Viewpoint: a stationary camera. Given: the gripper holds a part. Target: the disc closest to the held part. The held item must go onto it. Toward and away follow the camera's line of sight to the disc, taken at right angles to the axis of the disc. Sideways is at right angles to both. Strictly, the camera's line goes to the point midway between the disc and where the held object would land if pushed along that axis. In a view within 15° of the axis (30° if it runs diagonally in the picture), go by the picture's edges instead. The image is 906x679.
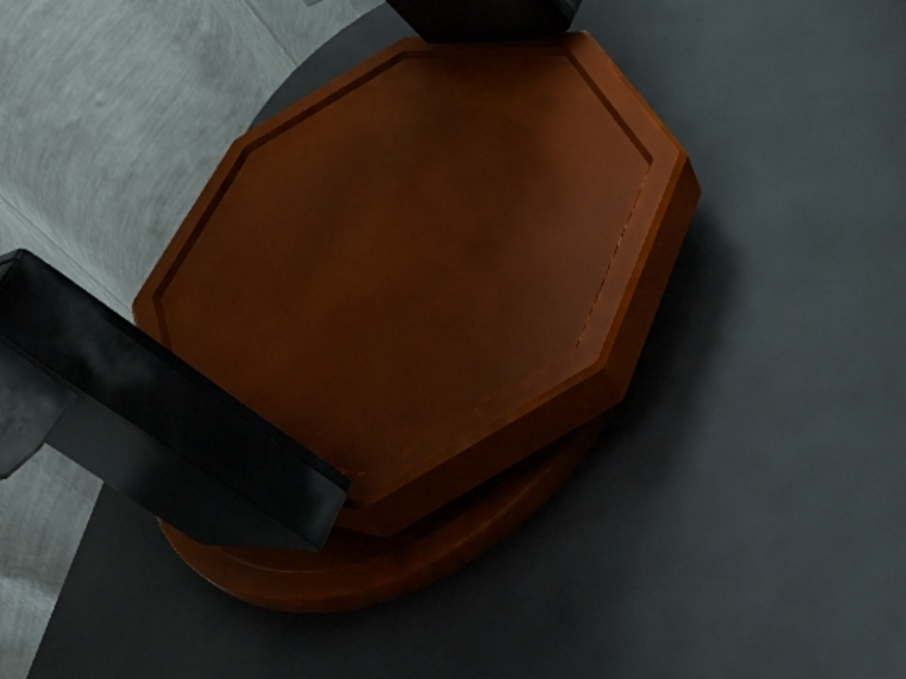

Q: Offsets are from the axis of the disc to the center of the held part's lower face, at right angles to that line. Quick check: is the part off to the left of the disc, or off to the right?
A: It's off to the right.

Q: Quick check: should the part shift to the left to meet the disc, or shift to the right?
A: It should shift to the left.

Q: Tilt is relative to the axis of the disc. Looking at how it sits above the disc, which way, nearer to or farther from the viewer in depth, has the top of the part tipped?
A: Toward the viewer

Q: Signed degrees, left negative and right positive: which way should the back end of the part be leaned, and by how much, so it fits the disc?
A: -2.5°

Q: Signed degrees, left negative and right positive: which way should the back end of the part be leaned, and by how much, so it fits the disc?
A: -2.5°
